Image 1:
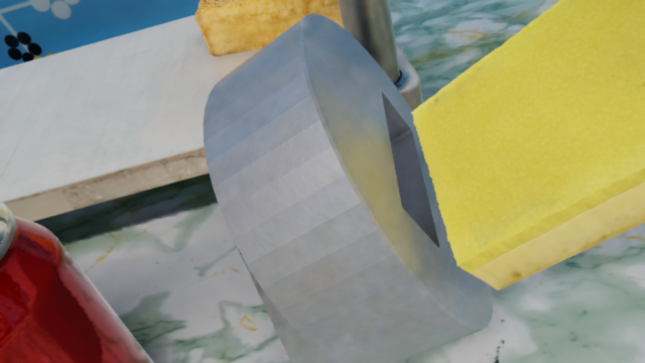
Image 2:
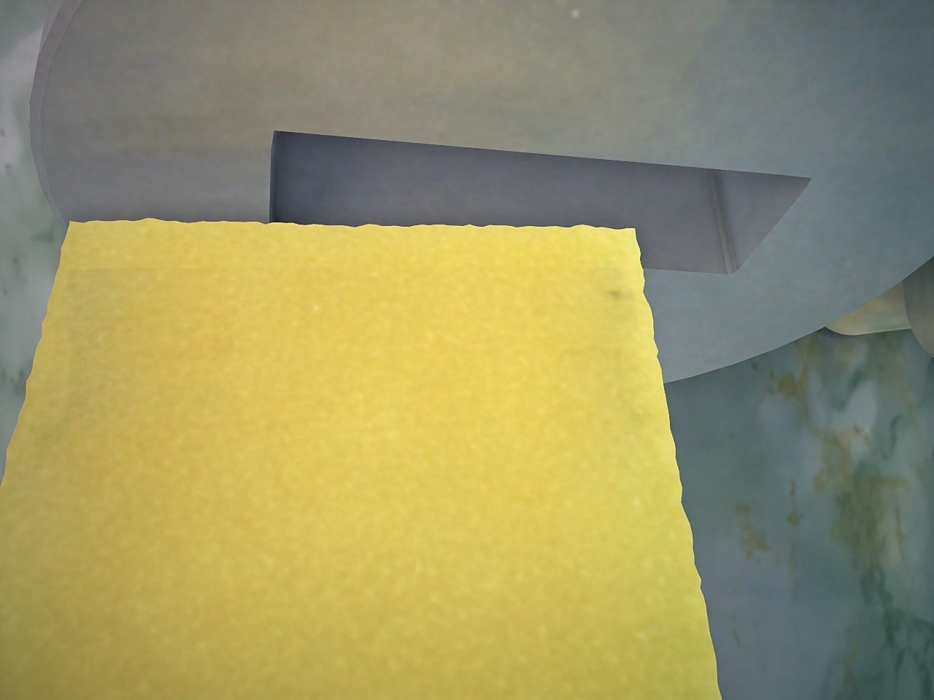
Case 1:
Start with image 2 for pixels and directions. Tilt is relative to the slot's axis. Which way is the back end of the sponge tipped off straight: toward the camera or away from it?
The back end is tipped toward the camera.

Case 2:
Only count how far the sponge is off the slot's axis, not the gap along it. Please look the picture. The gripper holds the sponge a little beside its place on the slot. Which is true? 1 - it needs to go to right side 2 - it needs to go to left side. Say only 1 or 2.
1

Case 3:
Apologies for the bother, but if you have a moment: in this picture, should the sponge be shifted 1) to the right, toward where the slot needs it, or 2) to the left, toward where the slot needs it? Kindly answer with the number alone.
1

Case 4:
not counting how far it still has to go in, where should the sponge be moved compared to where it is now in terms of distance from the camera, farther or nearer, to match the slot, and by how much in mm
farther, 2 mm

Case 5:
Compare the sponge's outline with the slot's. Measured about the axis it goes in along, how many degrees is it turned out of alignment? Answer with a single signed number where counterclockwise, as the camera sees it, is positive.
+7 degrees
